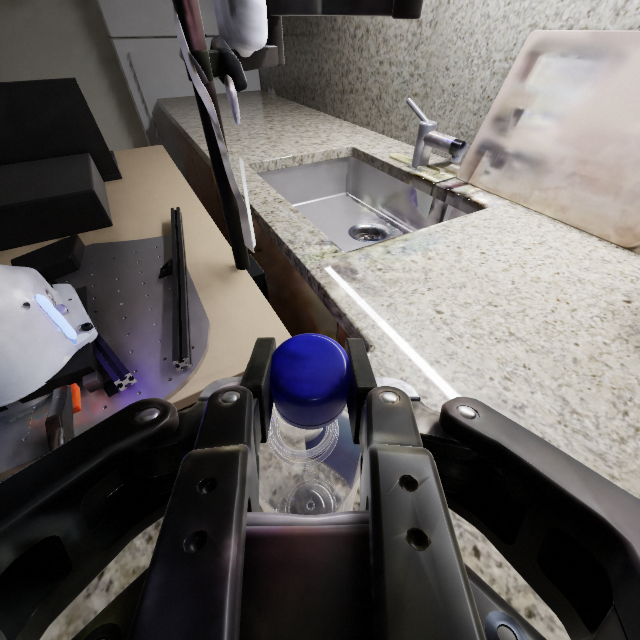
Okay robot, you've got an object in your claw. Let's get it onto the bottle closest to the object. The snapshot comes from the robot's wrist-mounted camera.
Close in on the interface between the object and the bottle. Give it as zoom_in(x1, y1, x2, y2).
zoom_in(240, 350, 380, 490)
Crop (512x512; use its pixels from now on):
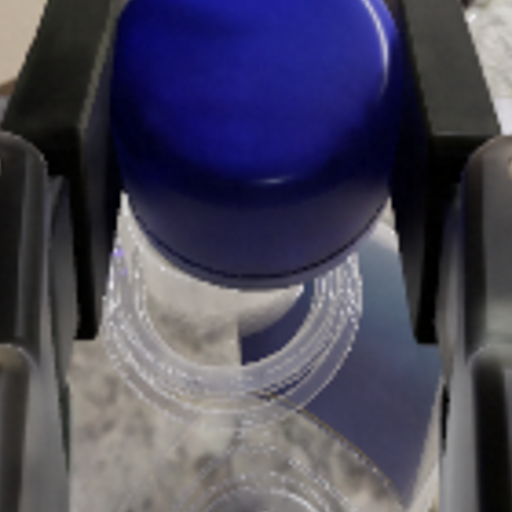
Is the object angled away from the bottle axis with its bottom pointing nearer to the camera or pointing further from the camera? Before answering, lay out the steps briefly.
If it were straight, the object would be seen about 31° from end-on
It's seen about 26° from end-on
Its tail end leans 31 - 26 = 5° nearer to the camera, so its bottom points further from the camera
Answer: Further
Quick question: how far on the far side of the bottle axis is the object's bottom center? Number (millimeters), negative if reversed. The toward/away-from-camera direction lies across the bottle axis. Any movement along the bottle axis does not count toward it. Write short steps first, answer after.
Bottom at (258, 156), bottle at (220, 192)
Gap along the axis ≈ 8.1 mm
Pushed straight on, it lands at (260, 193)
Its miss has a component of 5.1 px nearer to the camera
Scale that way ≈ 7.6 px/mm
Offset = 5.1 / 7.6 = 0.7 mm
Answer: -0.7
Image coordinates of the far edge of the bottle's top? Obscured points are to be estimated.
(214, 102)
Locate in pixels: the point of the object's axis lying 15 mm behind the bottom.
(255, 90)
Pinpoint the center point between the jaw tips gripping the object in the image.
(255, 34)
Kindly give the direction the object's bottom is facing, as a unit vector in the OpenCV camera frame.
[0.00, 0.64, 0.77]
